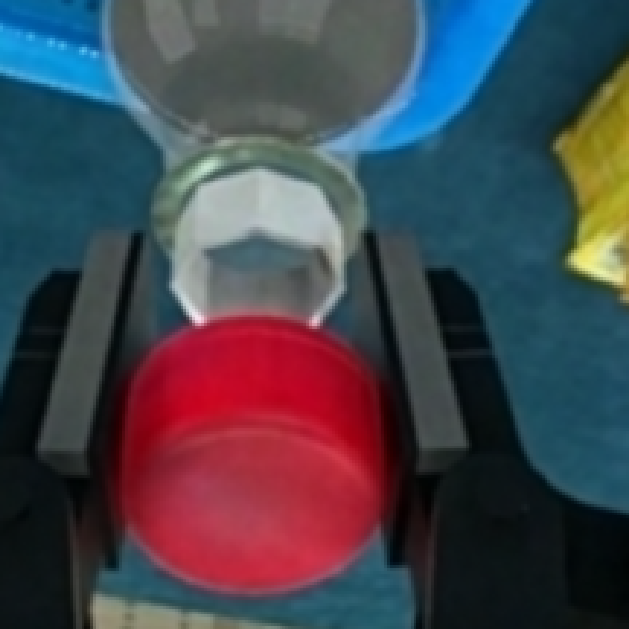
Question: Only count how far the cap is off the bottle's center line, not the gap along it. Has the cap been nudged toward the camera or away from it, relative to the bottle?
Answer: Toward it

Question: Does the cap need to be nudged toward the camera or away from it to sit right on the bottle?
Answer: Away from it

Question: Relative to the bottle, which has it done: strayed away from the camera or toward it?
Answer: toward

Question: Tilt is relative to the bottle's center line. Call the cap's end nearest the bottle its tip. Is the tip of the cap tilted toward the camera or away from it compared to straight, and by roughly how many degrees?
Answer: Away from the camera, 13°

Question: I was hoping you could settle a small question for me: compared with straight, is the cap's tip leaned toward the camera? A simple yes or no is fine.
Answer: No

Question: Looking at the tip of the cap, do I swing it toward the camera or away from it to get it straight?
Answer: Toward
